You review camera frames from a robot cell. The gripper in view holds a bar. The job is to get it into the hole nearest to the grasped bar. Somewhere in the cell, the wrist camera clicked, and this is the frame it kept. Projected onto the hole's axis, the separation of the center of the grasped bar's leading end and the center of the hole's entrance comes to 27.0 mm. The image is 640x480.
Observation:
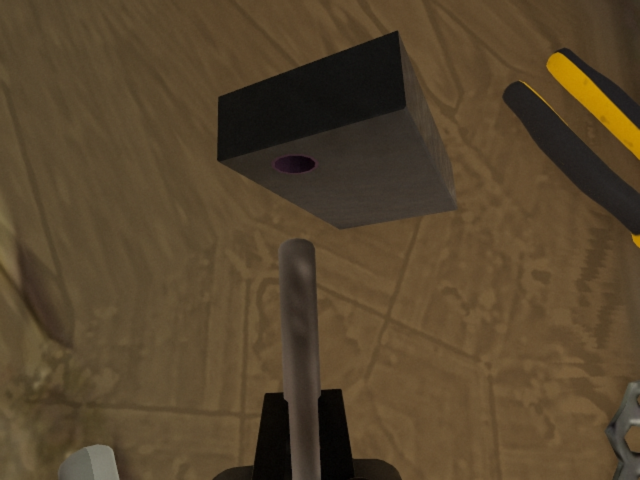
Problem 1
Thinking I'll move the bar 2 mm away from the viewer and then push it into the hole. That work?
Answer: Not yet. Swing the bar's rear end 12.3° toward the viewer, pivoting on its leading end. Then make that move, and slide it straight in.
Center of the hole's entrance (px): (294, 164)
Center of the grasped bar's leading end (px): (295, 238)
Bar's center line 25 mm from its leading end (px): (299, 315)
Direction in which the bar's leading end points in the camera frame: [-0.05, -1.00, 0.03]
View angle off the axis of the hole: 65.2°
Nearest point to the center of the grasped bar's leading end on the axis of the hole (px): (297, 239)
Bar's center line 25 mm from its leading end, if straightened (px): (298, 315)
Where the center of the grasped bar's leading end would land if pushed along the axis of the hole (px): (293, 161)
